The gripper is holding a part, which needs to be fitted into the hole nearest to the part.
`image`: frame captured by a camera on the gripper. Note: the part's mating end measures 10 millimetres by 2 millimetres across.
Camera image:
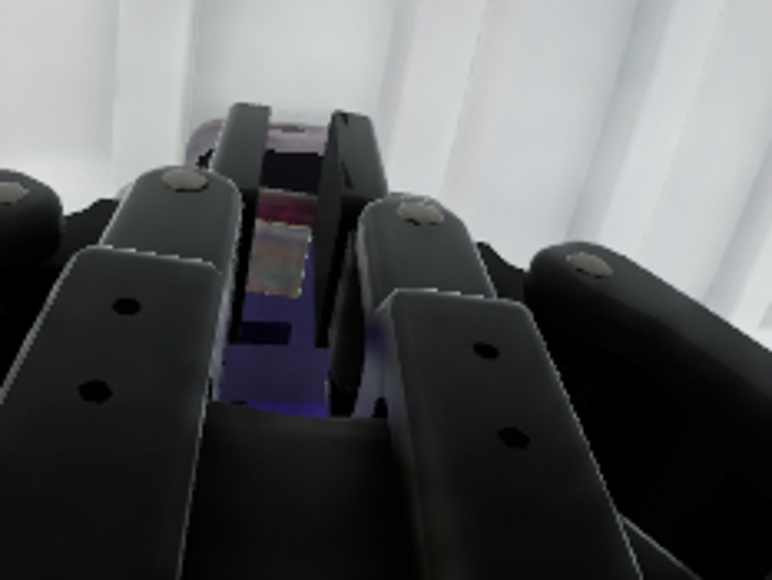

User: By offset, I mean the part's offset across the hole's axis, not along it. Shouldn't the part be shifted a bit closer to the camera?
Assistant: No
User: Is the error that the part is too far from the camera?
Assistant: No
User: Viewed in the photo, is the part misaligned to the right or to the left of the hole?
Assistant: Right
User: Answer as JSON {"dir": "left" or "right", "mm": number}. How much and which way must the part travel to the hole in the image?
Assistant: {"dir": "left", "mm": 1.8}
